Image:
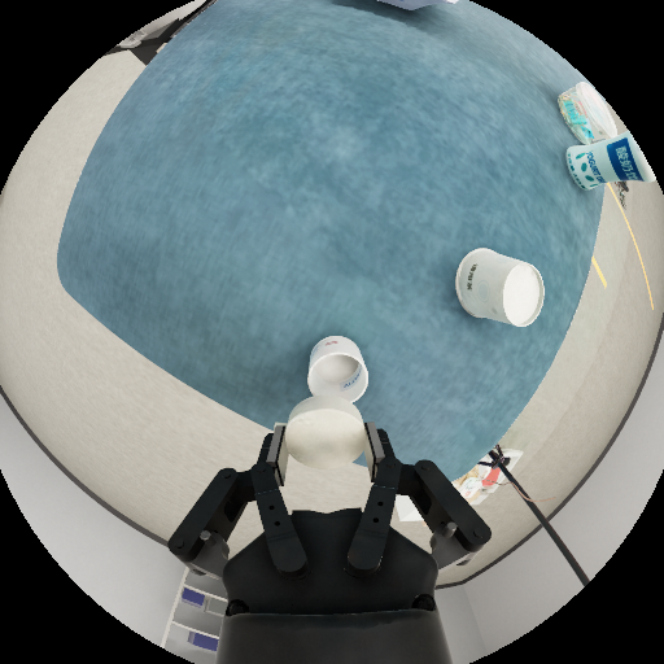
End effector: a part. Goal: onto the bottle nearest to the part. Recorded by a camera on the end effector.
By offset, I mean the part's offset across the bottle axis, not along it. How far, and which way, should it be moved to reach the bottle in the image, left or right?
11.8 mm right

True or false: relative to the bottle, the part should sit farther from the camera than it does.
False
